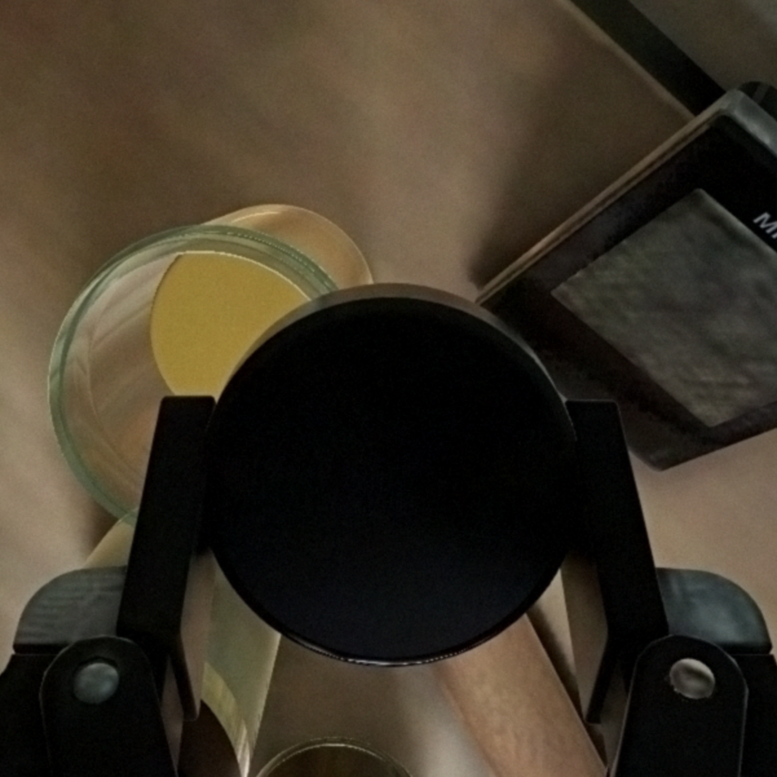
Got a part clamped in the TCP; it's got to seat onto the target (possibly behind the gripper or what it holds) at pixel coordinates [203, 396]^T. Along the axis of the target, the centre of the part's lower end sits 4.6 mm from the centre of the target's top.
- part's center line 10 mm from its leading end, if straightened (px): (389, 481)
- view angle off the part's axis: 16.5°
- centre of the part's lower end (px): (389, 461)
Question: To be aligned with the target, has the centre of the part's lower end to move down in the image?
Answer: no
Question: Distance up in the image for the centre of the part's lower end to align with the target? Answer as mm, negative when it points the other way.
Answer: +8.3
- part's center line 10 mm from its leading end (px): (390, 482)
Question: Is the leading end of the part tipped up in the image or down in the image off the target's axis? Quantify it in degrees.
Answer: up, 1.0°
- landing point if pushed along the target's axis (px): (389, 452)
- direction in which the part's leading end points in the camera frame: [0.00, -0.15, 0.99]
